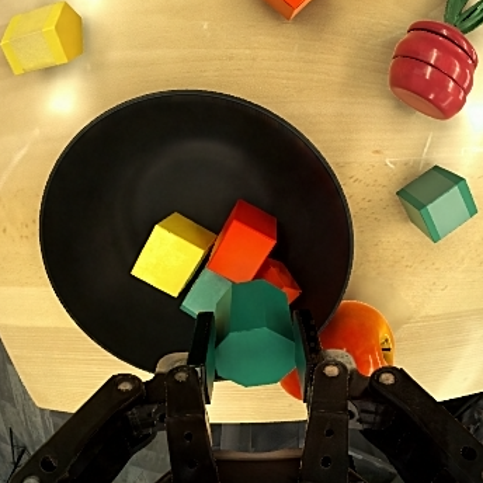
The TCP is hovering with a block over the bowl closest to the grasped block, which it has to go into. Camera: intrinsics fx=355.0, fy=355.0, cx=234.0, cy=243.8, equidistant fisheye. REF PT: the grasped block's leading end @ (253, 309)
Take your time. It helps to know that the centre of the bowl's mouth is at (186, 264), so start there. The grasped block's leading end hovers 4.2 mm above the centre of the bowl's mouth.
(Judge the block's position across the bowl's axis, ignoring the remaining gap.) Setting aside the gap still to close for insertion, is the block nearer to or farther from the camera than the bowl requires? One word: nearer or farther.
farther
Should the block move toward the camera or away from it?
toward
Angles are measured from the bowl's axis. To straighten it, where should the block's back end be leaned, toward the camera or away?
It should be leaned toward the camera.
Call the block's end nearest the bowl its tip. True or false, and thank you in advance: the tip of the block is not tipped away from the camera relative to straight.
True
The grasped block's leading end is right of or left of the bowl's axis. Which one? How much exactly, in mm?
Right, 37 mm
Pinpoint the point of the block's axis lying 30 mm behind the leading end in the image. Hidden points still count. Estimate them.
(254, 349)
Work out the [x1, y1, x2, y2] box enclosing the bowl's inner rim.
[41, 95, 348, 380]
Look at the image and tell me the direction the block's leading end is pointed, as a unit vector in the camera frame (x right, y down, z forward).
[0.03, -0.47, 0.88]
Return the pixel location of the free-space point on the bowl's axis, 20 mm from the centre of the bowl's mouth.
(179, 284)
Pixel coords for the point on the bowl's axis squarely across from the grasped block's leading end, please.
(185, 267)
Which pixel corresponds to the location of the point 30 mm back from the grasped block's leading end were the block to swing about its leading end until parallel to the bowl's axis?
(254, 346)
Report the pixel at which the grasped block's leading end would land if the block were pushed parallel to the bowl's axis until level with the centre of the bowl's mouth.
(253, 304)
